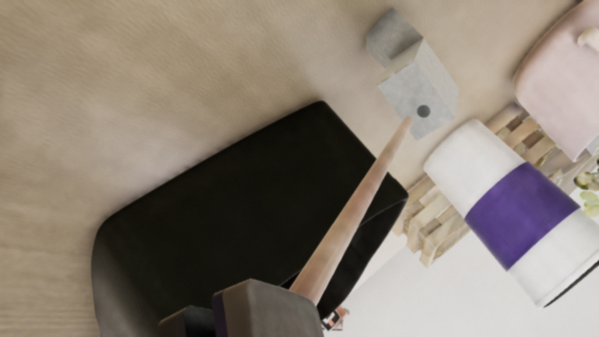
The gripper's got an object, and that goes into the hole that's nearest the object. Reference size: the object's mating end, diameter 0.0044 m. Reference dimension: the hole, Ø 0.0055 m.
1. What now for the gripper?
Swing the object's back end 3° to the right and 3° away from the viewer, pivoting on its leading end. Move the object 4.7 mm to the right and 2.9 mm toward the viewer. Then slide it straight in.
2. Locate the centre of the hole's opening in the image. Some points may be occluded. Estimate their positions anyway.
(423, 111)
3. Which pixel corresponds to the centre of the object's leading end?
(408, 120)
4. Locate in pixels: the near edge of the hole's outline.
(425, 105)
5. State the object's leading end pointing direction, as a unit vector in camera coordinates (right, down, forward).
[0.28, -0.30, 0.91]
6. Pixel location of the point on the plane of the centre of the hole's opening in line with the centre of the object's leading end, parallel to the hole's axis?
(410, 114)
